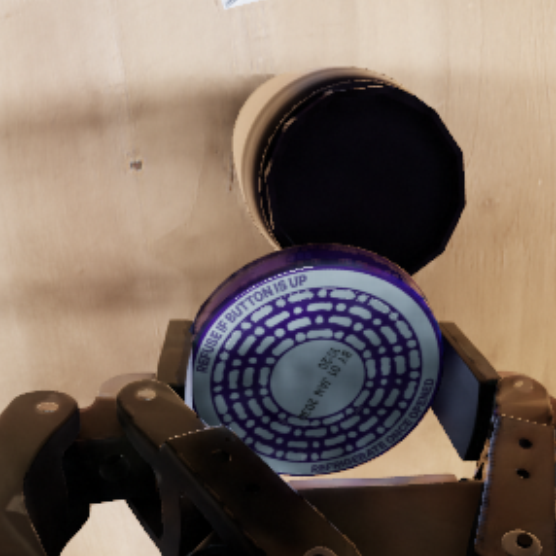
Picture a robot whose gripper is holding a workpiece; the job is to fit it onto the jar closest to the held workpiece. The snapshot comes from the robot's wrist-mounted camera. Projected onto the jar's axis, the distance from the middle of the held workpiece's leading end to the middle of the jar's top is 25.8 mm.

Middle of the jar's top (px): (370,191)
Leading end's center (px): (313,362)
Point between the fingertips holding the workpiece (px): (305,346)
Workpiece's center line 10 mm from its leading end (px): (319,384)
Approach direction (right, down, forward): [-0.01, -0.34, 0.94]
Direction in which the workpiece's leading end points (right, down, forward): [0.00, -0.45, 0.89]
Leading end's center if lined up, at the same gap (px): (396,211)
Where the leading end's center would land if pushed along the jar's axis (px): (300,322)

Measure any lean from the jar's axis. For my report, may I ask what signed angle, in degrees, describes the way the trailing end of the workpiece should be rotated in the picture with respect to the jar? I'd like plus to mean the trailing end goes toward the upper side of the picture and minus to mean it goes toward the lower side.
+7°

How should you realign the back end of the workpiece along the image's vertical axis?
Tilt it up

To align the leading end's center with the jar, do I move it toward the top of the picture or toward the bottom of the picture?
Up

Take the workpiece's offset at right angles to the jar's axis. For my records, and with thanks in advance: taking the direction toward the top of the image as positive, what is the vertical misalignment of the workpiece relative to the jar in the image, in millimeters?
-40.0 mm

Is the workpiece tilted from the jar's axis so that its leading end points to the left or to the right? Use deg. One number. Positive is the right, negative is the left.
0

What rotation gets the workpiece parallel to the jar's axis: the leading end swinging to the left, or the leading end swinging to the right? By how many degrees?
0°
